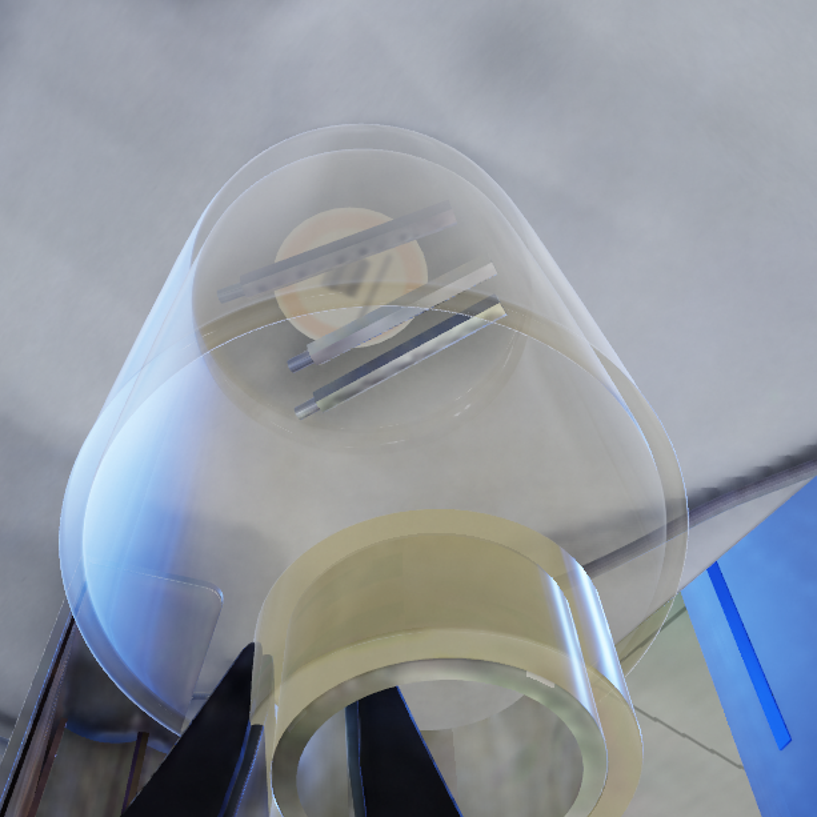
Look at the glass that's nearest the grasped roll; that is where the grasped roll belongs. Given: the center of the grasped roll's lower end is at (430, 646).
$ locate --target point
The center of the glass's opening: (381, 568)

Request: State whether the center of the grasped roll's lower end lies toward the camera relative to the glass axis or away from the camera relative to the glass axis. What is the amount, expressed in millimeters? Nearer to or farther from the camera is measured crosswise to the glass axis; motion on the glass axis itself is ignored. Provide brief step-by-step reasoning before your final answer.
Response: Leading end at (430, 646), glass at (381, 568)
Gap along the axis ≈ 10.5 mm
Pushed straight in, it lands at (422, 583)
Its miss has a component of 19.0 px away from the camera
Scale that way ≈ 6.08 px/mm
Offset = 19.0 / 6.08 = 3.1 mm
So: away, 3.1 mm
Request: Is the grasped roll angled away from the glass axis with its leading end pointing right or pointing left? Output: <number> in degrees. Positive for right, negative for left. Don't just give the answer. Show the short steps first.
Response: Leading end at (430, 646)
10 mm back along its center line: (435, 718)
If it were straight, that would be at (439, 717)
The difference has a component of 3.4 px left
At about 9.27 px/mm, that's 3.4 / 9.27 = 0.4 mm
Its tail end leans asin(0.4 / 10) = 2° that way, so its leading end points right
So: 2
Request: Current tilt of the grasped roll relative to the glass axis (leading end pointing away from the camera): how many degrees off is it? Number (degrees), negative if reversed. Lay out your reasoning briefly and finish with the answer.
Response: If it were straight, the grasped roll would be seen about 46° from end-on
It's seen about 47° from end-on
Its tail end leans 47 - 46 = 1° away from the camera, so its leading end points toward the camera
So: -1
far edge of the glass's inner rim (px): (402, 768)
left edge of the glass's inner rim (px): (86, 598)
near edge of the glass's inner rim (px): (353, 304)
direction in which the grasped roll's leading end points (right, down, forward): [-0.03, -0.44, 0.90]
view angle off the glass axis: 41°
